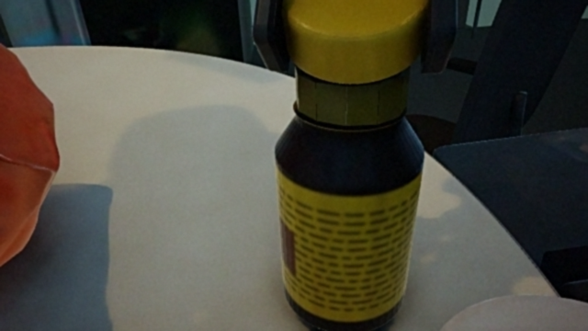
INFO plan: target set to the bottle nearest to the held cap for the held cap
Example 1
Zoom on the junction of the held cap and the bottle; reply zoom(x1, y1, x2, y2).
zoom(230, 0, 420, 190)
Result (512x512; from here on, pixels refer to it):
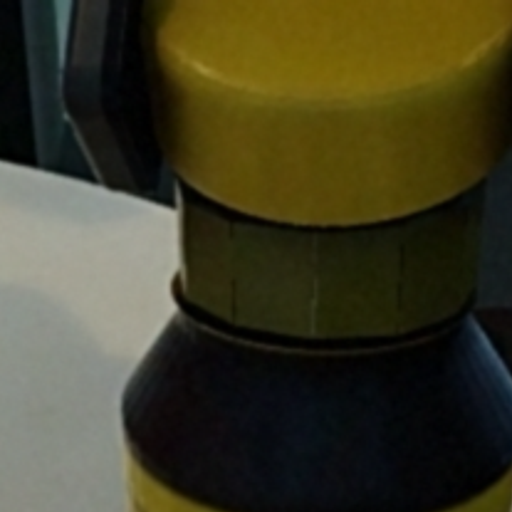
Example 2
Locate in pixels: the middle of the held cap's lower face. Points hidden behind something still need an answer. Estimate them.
(335, 105)
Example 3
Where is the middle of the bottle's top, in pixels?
(327, 175)
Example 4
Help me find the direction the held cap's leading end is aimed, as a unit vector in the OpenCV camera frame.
[0.12, 0.59, 0.80]
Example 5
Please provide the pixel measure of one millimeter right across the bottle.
8.6
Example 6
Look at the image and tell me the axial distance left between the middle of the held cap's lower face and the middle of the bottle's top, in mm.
8.3
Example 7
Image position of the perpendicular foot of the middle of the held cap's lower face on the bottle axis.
(329, 104)
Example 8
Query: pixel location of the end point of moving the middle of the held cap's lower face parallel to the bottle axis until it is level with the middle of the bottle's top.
(332, 177)
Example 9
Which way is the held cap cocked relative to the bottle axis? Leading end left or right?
right
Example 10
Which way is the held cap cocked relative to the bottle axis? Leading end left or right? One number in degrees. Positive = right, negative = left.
2
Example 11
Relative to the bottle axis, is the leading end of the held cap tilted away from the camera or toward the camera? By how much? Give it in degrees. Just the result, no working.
23° away
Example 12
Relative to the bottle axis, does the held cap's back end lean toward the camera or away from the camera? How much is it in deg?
23° toward
